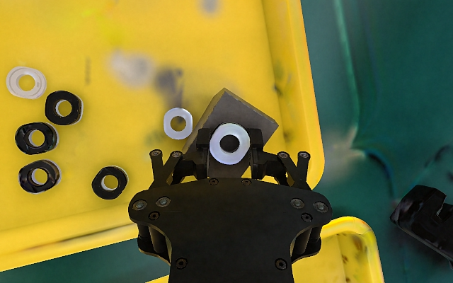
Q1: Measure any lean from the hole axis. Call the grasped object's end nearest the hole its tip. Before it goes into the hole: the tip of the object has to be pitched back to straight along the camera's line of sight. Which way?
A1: Toward the lens

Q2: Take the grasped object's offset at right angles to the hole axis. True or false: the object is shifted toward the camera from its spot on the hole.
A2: True

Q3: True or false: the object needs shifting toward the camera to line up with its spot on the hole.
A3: False
